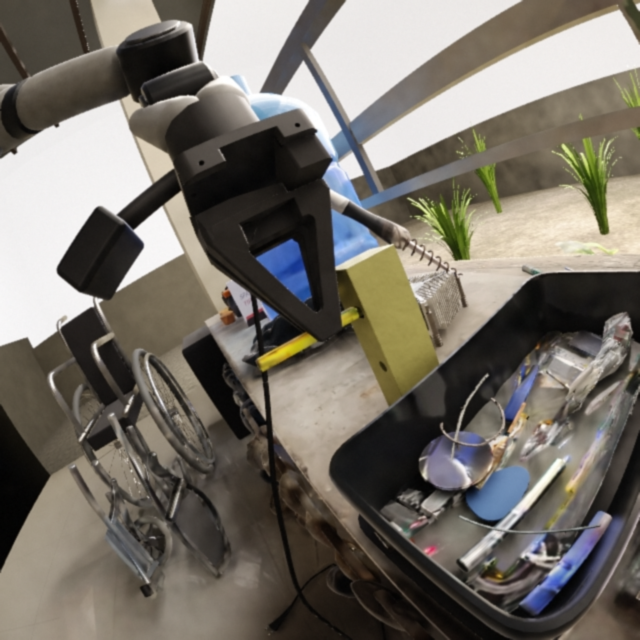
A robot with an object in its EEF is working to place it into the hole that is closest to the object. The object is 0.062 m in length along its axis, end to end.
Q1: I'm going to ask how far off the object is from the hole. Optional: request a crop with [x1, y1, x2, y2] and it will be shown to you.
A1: [310, 260, 410, 360]
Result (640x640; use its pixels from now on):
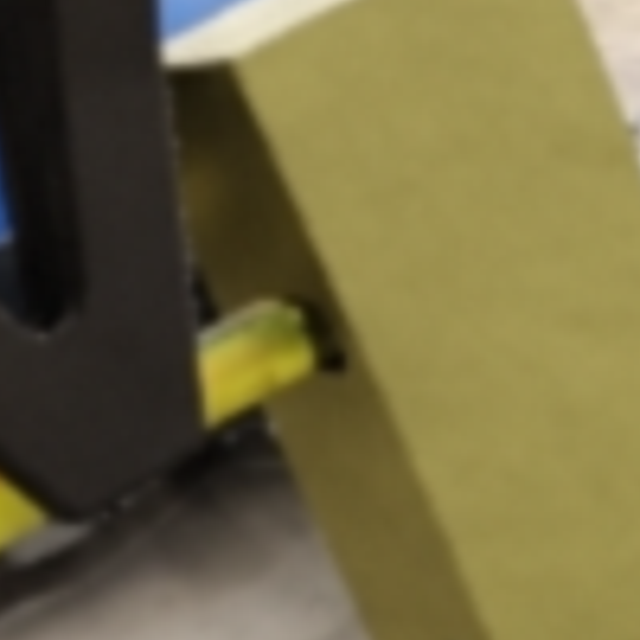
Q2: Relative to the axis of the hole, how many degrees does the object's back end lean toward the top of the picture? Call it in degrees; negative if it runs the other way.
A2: 1
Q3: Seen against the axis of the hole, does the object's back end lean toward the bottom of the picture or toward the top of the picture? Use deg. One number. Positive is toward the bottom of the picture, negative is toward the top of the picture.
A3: -1
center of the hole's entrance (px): (315, 335)
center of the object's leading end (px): (295, 328)
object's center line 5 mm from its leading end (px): (248, 355)
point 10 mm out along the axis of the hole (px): (223, 390)
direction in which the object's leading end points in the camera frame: [0.85, -0.47, 0.25]
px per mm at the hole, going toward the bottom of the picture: 11.3
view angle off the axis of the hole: 68 degrees
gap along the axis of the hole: 2 mm
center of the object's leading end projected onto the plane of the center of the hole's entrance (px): (313, 317)
